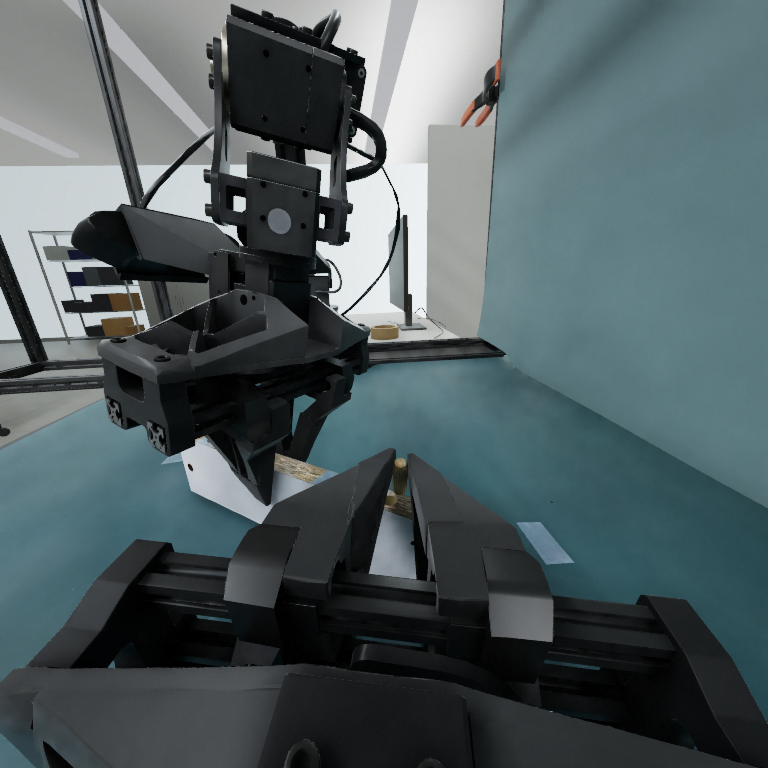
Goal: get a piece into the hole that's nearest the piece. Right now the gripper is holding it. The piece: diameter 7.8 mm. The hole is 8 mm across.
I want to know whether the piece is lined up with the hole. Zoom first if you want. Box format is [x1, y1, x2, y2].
[340, 430, 450, 540]
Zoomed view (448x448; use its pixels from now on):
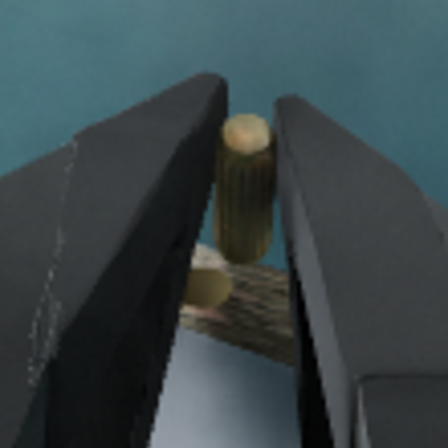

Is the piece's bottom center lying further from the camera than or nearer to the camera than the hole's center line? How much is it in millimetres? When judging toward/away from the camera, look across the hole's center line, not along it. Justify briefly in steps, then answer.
Bottom at (242, 247), hole at (201, 287)
Gap along the axis ≈ 3.8 mm
Pushed straight in, it lands at (242, 270)
Its miss has a component of 15.7 px further from the camera
Scale that way ≈ 4.99 px/mm
Offset = 15.7 / 4.99 = 3.1 mm
Final answer: 3.1 mm further

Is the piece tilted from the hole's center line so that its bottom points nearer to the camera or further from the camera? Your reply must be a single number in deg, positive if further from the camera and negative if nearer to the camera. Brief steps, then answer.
If it were straight, the piece would be seen about 53° from end-on
It's seen about 33° from end-on
Its tail end leans 53 - 33 = 20° nearer to the camera, so its bottom points further from the camera
Final answer: 20
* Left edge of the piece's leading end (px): (215, 247)
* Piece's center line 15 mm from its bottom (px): (245, 180)
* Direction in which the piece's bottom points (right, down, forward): [0.01, 0.78, 0.62]
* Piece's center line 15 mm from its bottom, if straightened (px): (240, 150)
